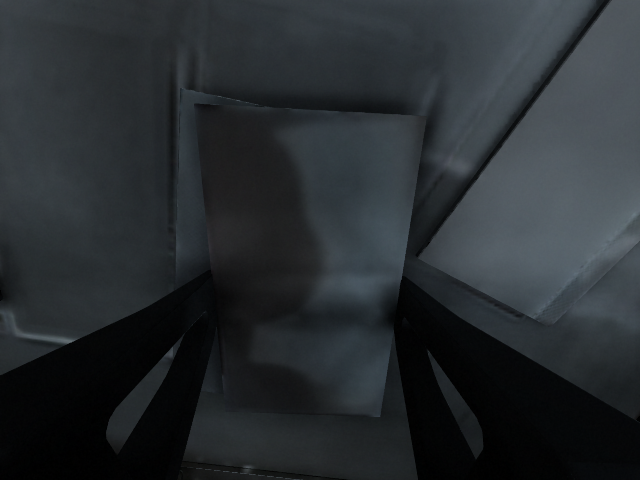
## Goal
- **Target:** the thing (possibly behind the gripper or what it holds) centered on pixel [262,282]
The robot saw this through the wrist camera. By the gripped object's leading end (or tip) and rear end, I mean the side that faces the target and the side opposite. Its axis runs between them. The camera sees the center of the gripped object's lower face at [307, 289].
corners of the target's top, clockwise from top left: [178, 86], [394, 133], [316, 408], [170, 387]
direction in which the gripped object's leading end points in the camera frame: [0.00, -0.40, 0.92]
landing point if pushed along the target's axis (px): [307, 285]
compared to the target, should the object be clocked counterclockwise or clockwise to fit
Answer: clockwise
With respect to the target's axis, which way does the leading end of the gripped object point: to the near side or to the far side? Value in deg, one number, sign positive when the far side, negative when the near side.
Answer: 1
